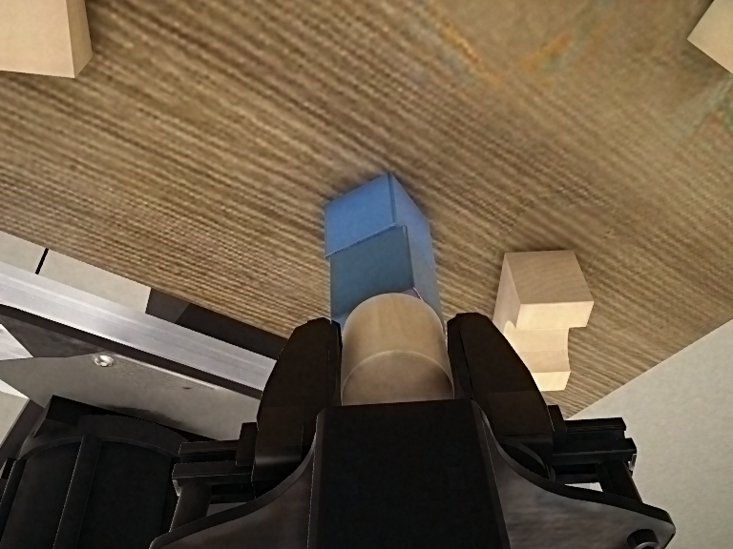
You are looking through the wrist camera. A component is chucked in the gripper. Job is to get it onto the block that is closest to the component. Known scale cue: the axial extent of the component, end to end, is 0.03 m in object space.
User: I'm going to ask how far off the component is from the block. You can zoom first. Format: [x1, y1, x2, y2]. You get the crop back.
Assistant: [250, 150, 570, 470]
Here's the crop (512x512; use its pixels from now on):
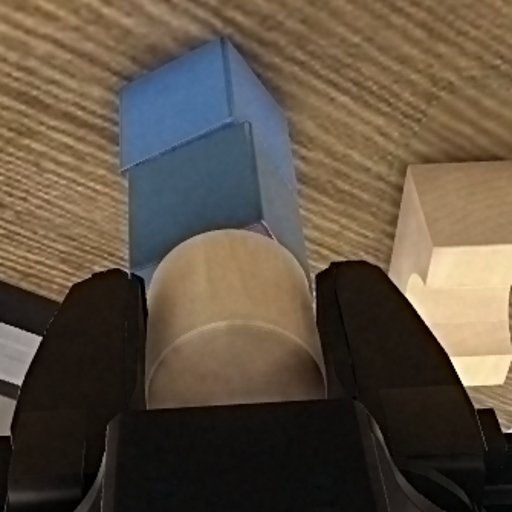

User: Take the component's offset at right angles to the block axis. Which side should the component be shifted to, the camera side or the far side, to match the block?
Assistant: The far side, 16.2 mm.

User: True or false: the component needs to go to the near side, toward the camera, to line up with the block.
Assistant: False

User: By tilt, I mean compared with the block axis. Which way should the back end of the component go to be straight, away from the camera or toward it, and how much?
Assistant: Away from the camera, 20 degrees.

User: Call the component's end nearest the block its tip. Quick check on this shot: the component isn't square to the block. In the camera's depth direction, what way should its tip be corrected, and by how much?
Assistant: Toward the camera, 20°
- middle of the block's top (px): (225, 288)
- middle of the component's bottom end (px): (228, 298)
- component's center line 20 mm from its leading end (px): (233, 362)
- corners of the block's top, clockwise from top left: (124, 272), (262, 221), (320, 304), (191, 347)
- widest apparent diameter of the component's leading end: 161 px
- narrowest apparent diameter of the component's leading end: 136 px
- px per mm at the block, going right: 4.9
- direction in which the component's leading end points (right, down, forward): [-0.01, -0.45, 0.89]

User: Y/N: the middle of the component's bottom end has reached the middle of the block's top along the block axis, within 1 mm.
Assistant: no
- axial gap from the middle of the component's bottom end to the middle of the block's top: 15.4 mm
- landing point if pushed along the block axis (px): (222, 235)
